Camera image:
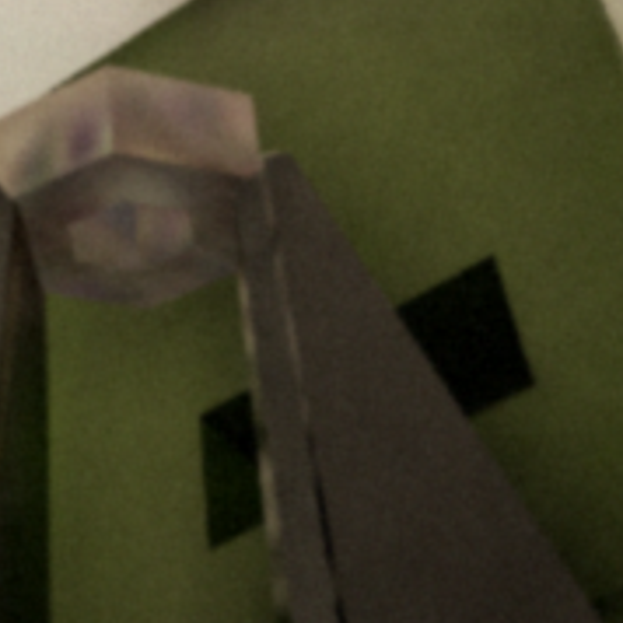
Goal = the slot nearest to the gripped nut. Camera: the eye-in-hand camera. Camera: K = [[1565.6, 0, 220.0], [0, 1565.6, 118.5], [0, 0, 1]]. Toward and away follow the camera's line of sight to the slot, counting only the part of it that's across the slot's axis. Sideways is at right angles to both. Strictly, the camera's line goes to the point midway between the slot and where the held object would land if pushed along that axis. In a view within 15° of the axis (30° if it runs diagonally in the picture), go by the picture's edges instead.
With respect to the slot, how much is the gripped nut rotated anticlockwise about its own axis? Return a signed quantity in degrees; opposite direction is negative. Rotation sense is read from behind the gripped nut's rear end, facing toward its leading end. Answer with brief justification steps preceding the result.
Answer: Across its leading end, its midline runs from (129, 274) to (281, 210)
Matched to the slot, that would run from (131, 287) to (278, 197)
So it's rolled about 10° clockwise
Final answer: -10

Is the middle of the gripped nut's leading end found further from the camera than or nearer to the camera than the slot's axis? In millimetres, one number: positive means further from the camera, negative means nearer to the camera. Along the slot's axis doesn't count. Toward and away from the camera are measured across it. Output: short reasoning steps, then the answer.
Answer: Leading end at (203, 243), slot at (352, 401)
Gap along the axis ≈ 9.7 mm
Pushed straight in, it lands at (327, 367)
Its miss has a component of 41.4 px further from the camera
Scale that way ≈ 14.6 px/mm
Offset = 41.4 / 14.6 = 2.8 mm
Final answer: +2.8

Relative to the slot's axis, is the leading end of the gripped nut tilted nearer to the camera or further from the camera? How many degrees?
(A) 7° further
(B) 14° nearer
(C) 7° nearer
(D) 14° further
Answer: D
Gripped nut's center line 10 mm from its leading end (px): (56, 146)
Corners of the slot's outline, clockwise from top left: (199, 415), (493, 253), (534, 383), (209, 551)
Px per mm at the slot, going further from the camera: 15.1
